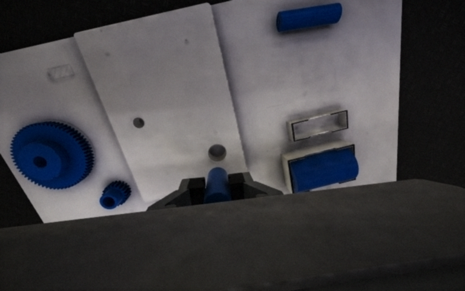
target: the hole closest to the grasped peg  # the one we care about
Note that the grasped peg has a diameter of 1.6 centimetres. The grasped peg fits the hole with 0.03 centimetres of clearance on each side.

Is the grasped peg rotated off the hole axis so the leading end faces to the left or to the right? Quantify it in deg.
1° right
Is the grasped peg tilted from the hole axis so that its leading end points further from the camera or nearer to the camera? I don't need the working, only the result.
Further
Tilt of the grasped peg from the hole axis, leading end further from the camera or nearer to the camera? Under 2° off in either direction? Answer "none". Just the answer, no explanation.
Further
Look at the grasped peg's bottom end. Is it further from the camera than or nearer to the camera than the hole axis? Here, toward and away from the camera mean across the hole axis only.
Further
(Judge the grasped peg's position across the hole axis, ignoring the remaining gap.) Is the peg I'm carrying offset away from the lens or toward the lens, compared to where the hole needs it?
It's offset away from the lens.
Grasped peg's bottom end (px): (217, 176)
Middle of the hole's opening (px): (217, 153)
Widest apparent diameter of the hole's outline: 18 px
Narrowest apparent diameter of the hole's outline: 17 px
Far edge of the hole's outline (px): (217, 161)
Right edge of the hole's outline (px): (226, 152)
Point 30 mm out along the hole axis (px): (217, 165)
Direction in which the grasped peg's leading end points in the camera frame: [-0.07, -0.17, 0.98]
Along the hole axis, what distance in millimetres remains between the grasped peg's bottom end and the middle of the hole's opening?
Can't tell exactly at this size: probably 20 to 38 mm. A closer look would help.
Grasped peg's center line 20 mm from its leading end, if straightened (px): (218, 189)
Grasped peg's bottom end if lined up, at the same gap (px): (217, 165)
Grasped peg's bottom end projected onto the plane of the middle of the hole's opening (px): (217, 163)
